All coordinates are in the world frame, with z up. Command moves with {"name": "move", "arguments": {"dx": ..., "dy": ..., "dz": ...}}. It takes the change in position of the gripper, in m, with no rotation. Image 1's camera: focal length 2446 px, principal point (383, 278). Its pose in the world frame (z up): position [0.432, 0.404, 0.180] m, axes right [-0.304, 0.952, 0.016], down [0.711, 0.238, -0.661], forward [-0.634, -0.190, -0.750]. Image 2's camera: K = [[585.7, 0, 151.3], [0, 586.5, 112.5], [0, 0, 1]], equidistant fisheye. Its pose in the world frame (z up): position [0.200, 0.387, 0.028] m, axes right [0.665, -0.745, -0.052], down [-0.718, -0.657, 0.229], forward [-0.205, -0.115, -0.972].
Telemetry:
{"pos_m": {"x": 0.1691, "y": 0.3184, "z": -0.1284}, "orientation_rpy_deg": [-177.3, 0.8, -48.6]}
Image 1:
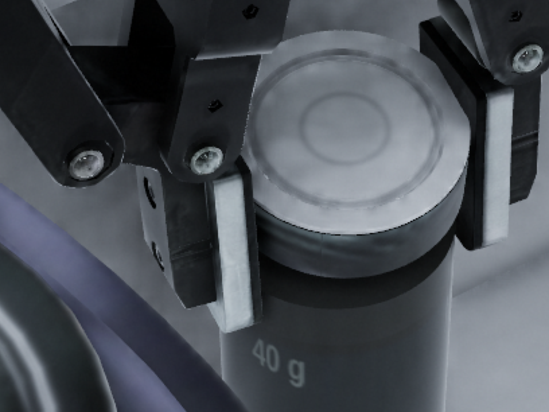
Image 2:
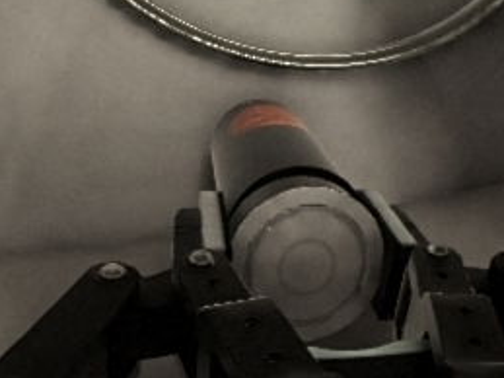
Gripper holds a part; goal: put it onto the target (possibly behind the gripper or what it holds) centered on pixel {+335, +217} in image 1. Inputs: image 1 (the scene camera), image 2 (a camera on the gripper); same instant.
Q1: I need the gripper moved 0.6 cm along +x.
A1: {"name": "move", "arguments": {"dx": 0.0060, "dy": 0.0000, "dz": 0.0000}}

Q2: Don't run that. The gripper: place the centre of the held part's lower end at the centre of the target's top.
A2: {"name": "move", "arguments": {"dx": 0.0015, "dy": -0.0006, "dz": -0.0086}}
